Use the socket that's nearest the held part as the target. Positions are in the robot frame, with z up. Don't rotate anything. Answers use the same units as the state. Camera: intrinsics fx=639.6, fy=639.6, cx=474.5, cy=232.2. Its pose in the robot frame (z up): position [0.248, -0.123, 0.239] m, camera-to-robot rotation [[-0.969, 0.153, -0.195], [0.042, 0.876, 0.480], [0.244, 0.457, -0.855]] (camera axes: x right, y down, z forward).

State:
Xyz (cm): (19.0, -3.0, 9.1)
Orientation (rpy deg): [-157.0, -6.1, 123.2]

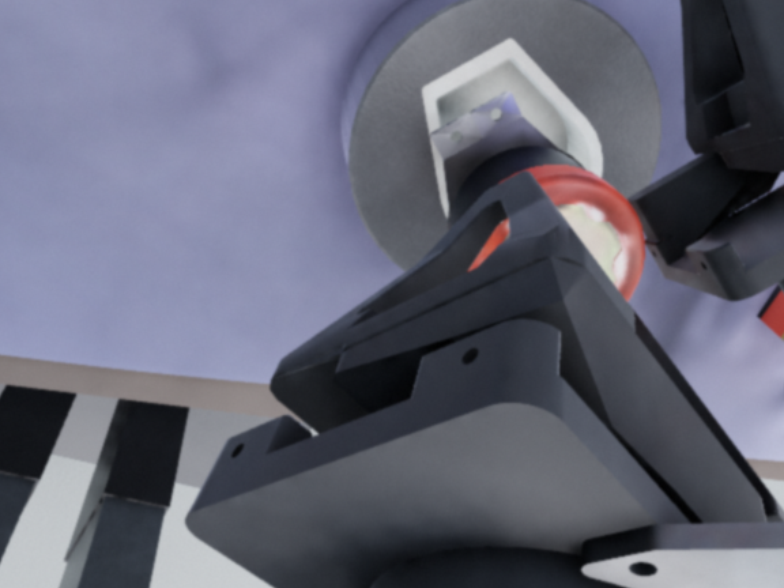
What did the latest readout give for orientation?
[-157.0, -6.1, 123.2]
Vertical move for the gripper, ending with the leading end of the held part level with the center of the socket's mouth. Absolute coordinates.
(19.0, -3.0, 6.1)
